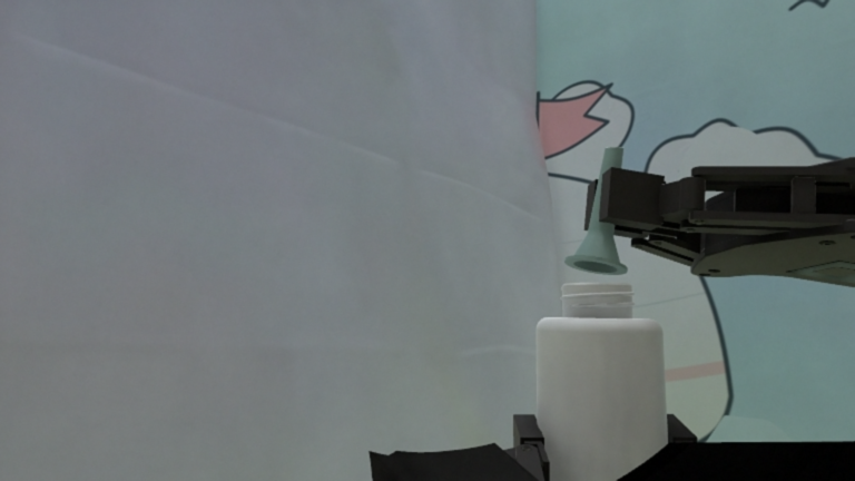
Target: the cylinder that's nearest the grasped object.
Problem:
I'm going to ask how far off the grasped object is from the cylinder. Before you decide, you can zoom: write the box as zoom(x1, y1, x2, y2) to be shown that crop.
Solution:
zoom(520, 110, 750, 340)
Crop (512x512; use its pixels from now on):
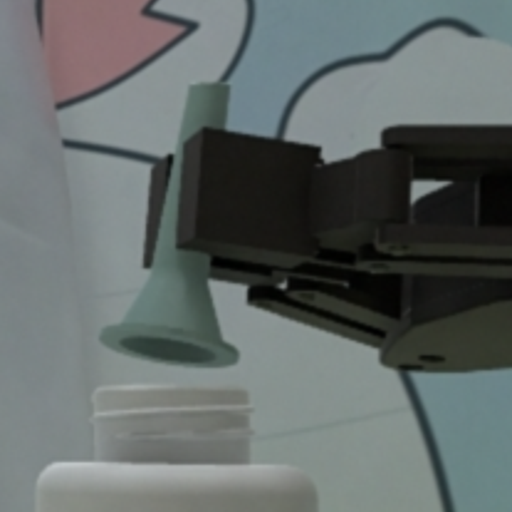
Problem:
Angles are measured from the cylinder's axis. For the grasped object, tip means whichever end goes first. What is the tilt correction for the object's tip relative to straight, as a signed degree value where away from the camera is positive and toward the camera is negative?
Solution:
+8°
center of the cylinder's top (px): [169, 387]
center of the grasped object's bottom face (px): [167, 349]
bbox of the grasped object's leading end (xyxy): [98, 330, 237, 368]
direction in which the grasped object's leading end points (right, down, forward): [-0.22, 0.95, -0.21]
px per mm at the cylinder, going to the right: 6.5
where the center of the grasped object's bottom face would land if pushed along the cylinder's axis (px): [168, 387]
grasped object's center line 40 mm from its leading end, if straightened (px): [157, 106]
